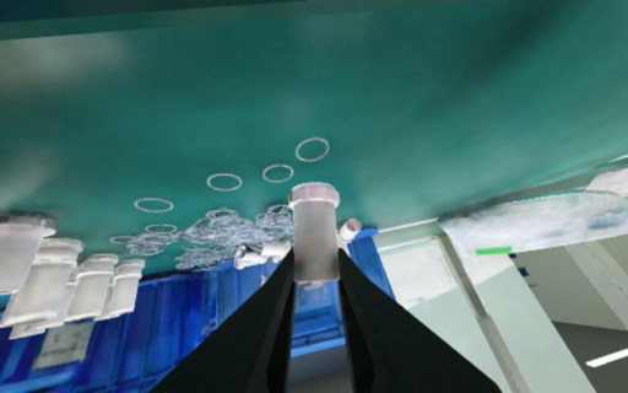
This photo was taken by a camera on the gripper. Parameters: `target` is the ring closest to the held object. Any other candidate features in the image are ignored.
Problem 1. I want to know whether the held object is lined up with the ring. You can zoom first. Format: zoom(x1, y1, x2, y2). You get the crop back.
zoom(170, 80, 390, 300)
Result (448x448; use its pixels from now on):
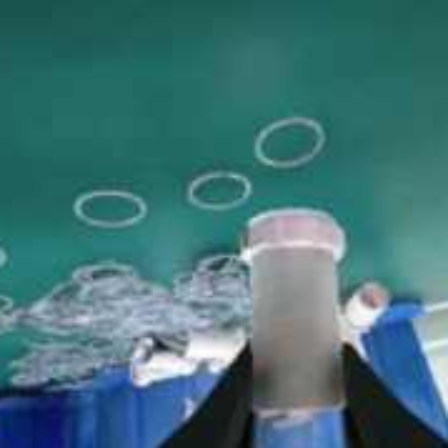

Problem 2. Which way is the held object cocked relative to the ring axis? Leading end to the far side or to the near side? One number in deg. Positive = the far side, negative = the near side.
-5.9

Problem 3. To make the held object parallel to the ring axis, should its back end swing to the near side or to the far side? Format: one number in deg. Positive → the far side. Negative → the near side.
-5.9

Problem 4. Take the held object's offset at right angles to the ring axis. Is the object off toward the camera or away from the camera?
toward the camera

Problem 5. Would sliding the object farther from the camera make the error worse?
No

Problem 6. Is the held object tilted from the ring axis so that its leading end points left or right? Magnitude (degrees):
Right, 10.6°

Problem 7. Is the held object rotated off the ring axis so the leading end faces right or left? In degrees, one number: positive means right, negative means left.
10.6
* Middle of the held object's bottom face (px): [291, 224]
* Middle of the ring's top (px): [289, 145]
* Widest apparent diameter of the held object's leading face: 89 px
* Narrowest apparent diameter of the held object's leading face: 32 px
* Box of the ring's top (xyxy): [254, 119, 324, 167]
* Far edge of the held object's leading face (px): [296, 238]
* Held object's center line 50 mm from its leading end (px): [298, 405]
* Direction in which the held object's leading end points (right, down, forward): [-0.04, -0.95, 0.32]
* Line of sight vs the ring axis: 51.6°
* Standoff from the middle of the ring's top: 31.3 mm
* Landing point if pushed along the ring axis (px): [271, 143]
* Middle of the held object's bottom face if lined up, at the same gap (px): [310, 224]
